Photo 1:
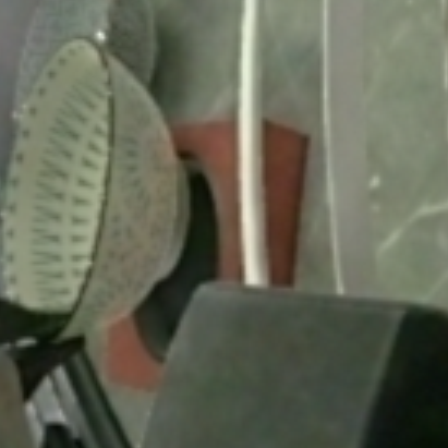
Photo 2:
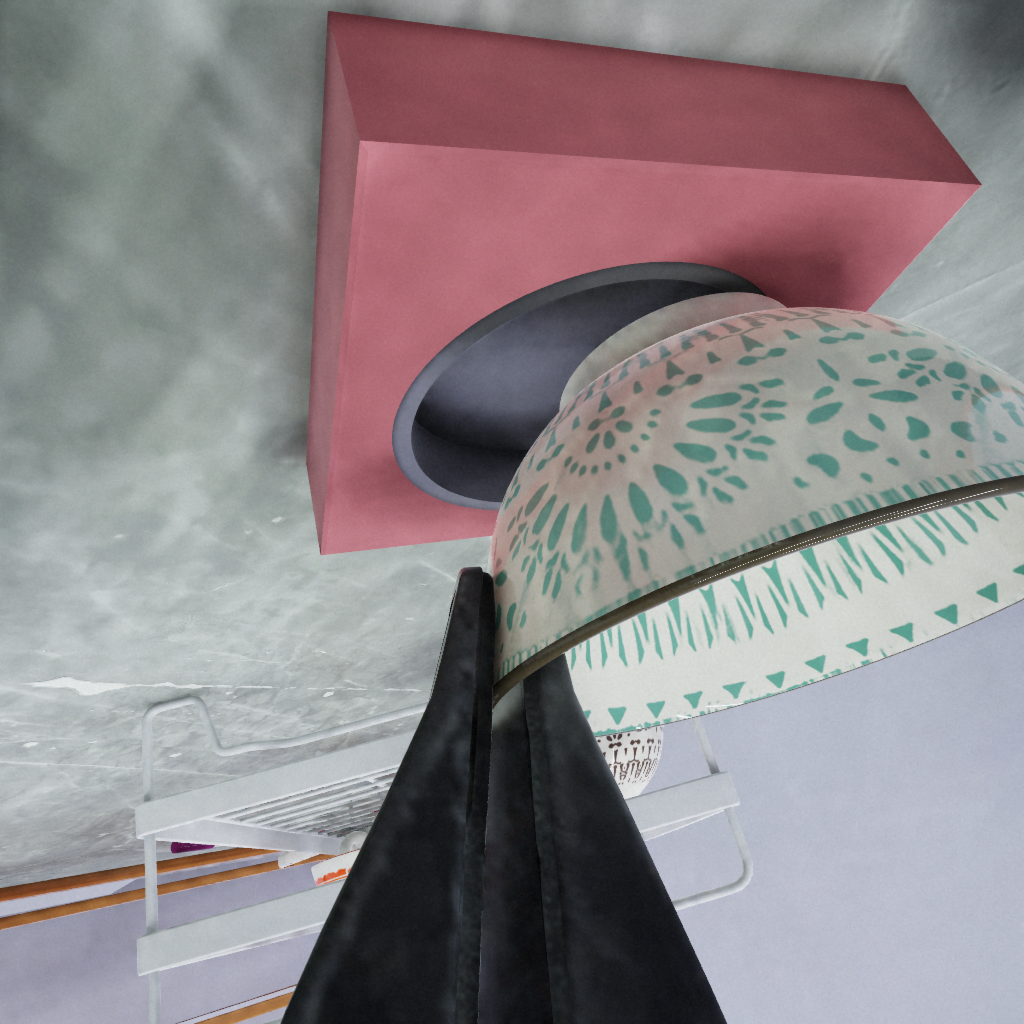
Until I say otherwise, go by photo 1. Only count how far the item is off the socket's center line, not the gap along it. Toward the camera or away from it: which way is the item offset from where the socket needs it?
Away
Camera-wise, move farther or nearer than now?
Nearer
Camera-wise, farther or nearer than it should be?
Farther
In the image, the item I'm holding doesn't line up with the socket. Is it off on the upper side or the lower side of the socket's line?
upper
